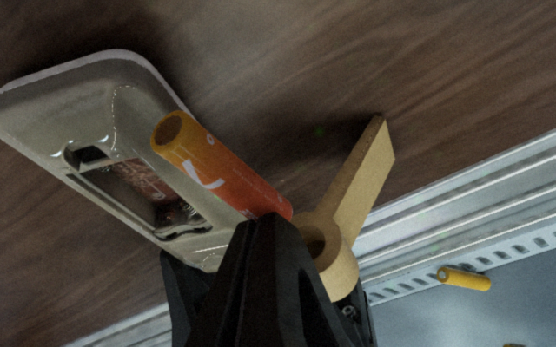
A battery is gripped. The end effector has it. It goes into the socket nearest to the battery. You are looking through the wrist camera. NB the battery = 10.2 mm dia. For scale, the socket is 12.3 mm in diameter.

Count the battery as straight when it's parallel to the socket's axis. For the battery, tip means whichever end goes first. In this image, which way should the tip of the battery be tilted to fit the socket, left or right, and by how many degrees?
Left, 12 degrees

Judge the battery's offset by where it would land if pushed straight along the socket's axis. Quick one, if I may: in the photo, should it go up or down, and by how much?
Up, 3.7 mm

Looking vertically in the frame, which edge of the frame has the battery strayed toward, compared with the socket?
The bottom edge

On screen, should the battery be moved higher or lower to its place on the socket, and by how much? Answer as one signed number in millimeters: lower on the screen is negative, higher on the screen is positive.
+3.7 mm
